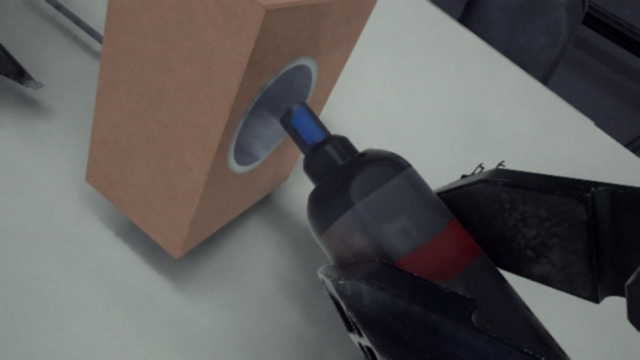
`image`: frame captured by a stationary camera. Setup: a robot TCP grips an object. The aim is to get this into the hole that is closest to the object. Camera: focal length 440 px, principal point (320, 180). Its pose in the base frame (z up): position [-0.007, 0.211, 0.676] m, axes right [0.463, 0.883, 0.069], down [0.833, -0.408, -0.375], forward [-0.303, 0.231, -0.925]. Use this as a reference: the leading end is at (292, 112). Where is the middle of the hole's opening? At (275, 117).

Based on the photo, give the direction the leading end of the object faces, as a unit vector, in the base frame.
[-0.99, -0.16, 0.05]
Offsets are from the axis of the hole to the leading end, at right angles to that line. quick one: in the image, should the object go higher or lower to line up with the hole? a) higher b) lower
b
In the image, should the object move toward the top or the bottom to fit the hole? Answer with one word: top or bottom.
bottom
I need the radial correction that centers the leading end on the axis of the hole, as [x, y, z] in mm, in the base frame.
[2.0, -4.4, -0.1]
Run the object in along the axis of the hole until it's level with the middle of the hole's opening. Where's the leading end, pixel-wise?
(285, 107)
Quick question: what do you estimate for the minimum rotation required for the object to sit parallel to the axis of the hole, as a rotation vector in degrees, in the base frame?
[1, -3, 15]
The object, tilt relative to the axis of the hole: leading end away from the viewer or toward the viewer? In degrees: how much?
3° away
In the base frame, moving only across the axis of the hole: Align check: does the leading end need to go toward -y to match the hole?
Yes
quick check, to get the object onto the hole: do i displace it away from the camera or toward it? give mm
toward the camera, 1.8 mm
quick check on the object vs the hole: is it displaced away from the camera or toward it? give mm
away from the camera, 1.8 mm
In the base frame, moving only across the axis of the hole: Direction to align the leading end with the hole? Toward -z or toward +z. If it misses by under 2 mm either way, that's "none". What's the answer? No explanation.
none
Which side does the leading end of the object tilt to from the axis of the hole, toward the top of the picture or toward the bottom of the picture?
Up
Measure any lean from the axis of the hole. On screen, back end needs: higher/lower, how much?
Higher, 15°
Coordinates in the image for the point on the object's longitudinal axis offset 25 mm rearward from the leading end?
(342, 176)
